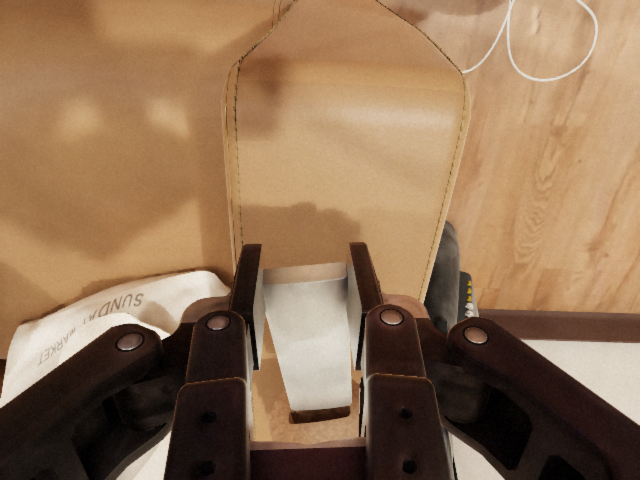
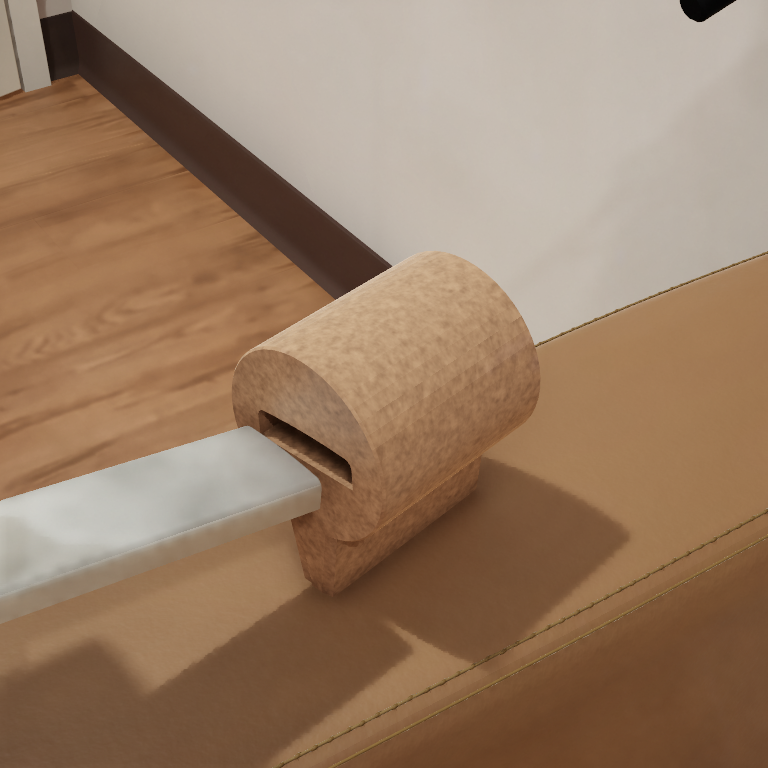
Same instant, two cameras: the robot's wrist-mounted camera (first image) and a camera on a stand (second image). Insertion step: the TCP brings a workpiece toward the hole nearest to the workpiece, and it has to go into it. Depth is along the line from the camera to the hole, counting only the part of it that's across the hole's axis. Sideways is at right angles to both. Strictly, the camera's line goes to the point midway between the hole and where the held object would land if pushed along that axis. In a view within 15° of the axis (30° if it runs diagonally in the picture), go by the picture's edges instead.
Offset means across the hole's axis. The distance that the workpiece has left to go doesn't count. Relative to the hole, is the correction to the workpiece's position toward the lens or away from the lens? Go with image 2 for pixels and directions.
Toward the lens

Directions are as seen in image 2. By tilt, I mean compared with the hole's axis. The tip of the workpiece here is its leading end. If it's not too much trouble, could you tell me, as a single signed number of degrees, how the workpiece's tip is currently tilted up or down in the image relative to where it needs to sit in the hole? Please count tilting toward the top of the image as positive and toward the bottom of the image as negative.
-13°
